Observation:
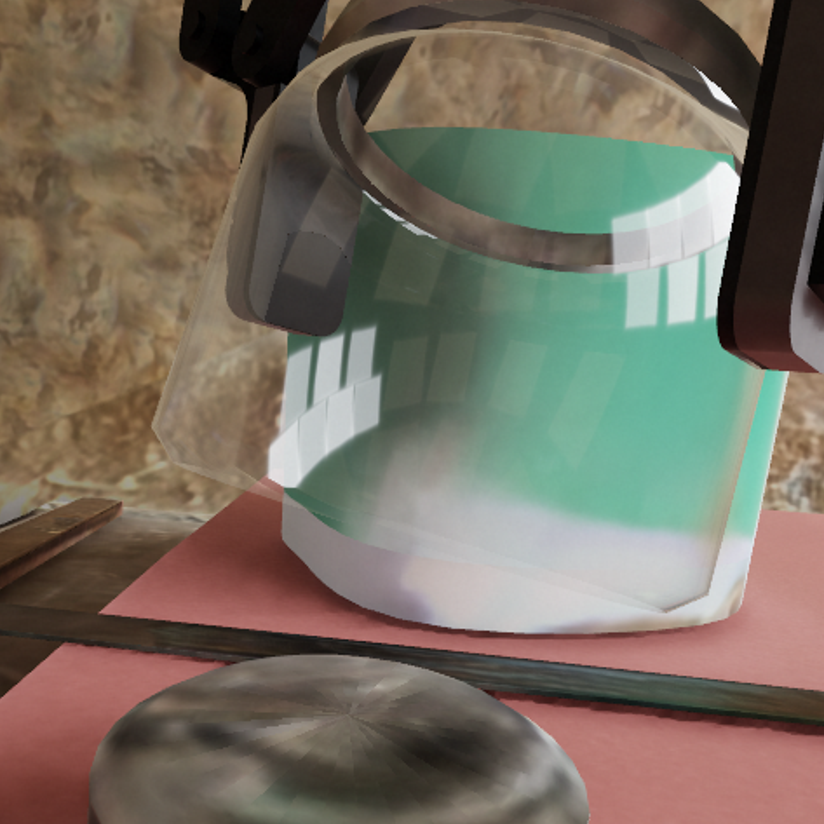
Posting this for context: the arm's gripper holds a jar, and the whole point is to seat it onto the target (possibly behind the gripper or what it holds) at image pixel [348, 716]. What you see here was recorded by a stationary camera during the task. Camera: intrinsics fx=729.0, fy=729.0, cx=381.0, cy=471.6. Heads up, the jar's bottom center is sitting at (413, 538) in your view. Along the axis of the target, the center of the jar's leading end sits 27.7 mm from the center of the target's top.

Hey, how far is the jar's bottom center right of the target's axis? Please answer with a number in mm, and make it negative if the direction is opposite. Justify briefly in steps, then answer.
Bottom at (413, 538), target at (348, 716)
Gap along the axis ≈ 27.7 mm
Pushed straight on, it lands at (394, 724)
Its miss has a component of 46.4 px right
Scale that way ≈ 6.86 px/mm
Offset = 46.4 / 6.86 = 6.8 mm
Answer: 6.8

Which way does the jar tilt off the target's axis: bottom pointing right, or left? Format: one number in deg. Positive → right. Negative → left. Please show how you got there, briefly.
Bottom at (413, 538)
50 mm back along its center line: (511, 212)
If it were straight, that would be at (451, 166)
The difference has a component of 70.4 px right
At about 7.2 px/mm, that's 70.4 / 7.2 = 9.8 mm
Its upper end leans asin(9.8 / 50) = 11° that way, so its bottom points left
Answer: -11

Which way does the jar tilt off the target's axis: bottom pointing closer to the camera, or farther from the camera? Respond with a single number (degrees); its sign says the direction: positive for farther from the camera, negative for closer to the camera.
-14

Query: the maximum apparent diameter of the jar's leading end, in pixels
543

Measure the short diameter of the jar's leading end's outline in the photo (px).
17

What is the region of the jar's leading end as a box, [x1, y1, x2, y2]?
[162, 458, 681, 617]

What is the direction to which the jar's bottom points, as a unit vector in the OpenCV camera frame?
[-0.29, 0.95, -0.10]
